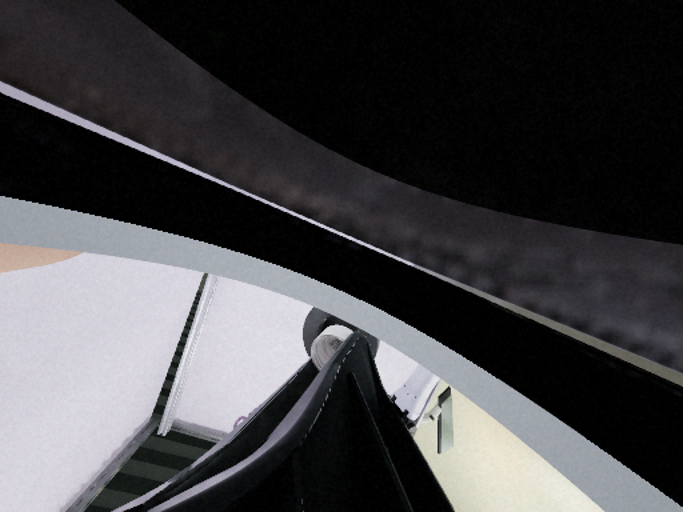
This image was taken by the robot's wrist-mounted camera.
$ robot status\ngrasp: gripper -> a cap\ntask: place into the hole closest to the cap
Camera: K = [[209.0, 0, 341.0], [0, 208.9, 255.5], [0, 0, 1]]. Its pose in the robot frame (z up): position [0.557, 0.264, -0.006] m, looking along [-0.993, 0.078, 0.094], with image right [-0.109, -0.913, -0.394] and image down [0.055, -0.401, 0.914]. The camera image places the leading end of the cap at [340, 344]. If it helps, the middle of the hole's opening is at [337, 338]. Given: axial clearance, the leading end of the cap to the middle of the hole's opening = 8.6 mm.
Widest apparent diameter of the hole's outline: 47 px
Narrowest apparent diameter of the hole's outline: 42 px
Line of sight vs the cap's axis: 39 deg
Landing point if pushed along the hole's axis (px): [344, 340]
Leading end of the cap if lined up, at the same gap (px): [333, 342]
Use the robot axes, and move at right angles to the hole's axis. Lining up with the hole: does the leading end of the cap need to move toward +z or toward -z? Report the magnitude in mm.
+z, 1.4 mm
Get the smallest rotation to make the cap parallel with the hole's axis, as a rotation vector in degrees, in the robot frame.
[-3, 12, 2]
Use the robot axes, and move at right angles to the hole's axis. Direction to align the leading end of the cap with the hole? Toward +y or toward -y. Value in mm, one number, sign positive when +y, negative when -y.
4.8
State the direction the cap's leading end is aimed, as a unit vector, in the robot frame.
[-0.96, -0.17, -0.21]
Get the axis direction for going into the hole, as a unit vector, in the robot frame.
[-0.98, -0.21, 0.00]
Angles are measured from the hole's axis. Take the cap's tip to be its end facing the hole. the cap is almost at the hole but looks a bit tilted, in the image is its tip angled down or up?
its tip is angled up.
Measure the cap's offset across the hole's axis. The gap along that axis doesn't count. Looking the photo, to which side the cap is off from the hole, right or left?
Right
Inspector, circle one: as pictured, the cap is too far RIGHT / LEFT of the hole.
Right
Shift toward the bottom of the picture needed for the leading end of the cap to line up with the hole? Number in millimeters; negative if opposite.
-0.7
